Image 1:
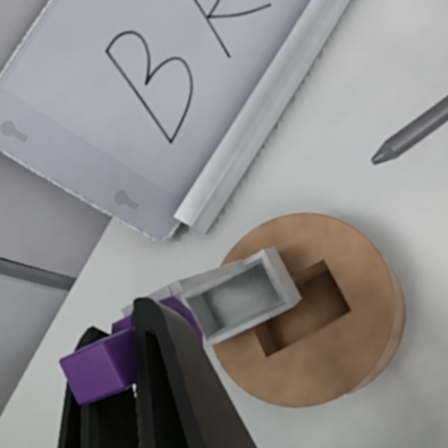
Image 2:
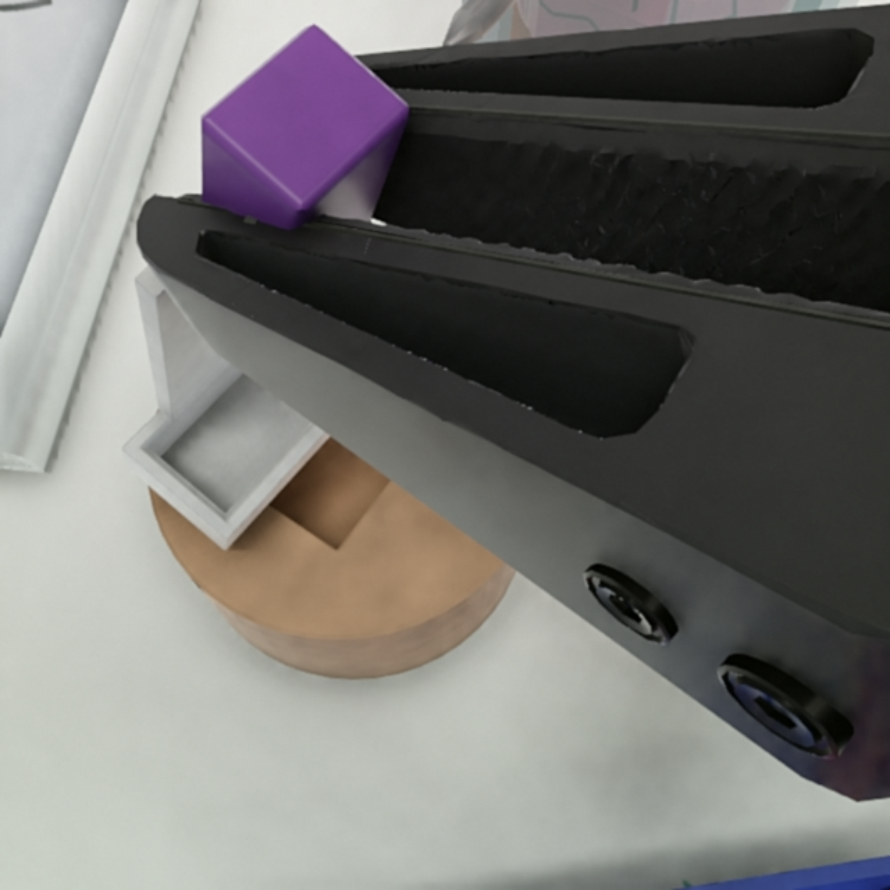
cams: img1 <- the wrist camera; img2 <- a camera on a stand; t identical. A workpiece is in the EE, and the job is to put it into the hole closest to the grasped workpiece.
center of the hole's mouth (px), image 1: (295,308)
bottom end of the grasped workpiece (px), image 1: (246,293)
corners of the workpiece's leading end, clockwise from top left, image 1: (194,288), (274,245), (301,298), (219,338)
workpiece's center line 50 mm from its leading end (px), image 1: (197,320)
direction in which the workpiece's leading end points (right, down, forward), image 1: [0.39, 0.10, 0.92]
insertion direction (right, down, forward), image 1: [0.50, 0.36, 0.79]
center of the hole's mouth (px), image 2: (346,441)
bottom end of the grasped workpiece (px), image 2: (248,434)
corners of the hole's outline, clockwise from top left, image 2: (355,343), (451,401), (336,551), (237,483)
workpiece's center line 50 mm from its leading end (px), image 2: (264,347)
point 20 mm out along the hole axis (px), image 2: (337,394)
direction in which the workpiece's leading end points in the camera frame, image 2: [-0.25, 0.23, 0.94]
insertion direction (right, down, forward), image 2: [-0.01, 0.42, 0.91]
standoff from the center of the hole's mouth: 10 mm
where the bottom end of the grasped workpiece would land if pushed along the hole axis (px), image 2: (257,455)
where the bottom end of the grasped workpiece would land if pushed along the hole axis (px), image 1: (255,296)
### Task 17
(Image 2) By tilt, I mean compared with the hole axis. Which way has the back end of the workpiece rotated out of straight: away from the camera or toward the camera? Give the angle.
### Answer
Toward the camera, 15°
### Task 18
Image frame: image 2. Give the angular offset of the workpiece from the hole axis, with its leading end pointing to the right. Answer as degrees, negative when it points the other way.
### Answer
-9
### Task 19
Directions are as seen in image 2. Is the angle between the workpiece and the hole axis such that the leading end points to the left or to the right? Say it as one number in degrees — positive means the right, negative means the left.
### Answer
-9
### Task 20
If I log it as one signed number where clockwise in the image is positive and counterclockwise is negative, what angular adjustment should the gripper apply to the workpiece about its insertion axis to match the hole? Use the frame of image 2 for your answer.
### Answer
-3°
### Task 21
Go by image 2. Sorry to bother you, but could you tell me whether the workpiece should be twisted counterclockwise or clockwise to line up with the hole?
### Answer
Counterclockwise
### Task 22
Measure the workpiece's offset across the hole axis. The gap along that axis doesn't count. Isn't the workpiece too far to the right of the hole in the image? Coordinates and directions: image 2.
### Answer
No
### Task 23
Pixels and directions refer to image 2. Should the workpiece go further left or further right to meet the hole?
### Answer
right
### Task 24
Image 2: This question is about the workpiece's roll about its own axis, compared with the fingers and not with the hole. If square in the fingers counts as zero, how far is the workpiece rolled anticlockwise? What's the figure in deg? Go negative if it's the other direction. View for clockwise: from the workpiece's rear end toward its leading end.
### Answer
-5
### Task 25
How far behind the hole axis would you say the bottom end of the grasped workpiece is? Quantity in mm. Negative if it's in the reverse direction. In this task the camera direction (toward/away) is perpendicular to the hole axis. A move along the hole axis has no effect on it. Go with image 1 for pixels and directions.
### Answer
18
